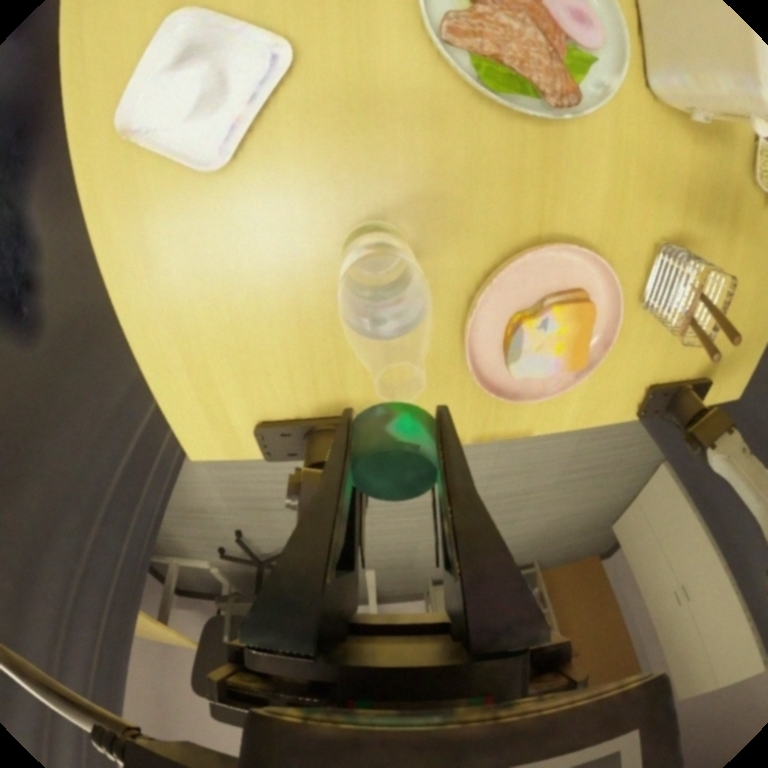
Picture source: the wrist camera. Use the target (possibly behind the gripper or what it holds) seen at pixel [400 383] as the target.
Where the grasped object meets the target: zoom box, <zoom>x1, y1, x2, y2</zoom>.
<zoom>280, 270, 550, 540</zoom>
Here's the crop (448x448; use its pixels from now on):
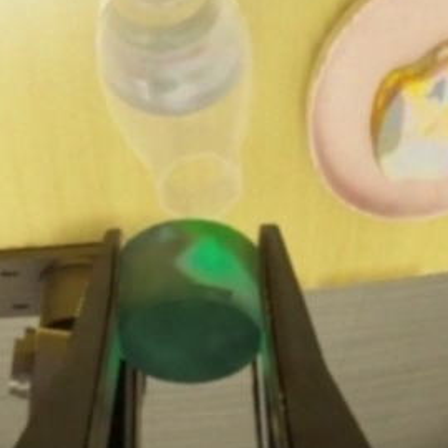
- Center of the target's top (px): [199, 188]
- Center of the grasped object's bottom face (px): [189, 275]
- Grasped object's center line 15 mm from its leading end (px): [190, 330]
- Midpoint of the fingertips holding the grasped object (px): [188, 244]
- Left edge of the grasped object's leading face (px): [115, 282]
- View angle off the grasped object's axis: 46 degrees
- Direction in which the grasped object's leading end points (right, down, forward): [0.01, -0.61, 0.79]
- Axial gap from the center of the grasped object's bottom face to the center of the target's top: 39.7 mm
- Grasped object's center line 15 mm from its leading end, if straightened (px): [197, 331]

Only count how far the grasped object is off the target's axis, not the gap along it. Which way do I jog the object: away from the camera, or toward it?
away

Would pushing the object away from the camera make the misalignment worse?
No

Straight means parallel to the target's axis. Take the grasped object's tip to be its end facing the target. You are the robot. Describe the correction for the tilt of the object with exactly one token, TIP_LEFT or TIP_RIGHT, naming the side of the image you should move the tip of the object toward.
TIP_LEFT
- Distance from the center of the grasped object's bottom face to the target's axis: 10.6 mm
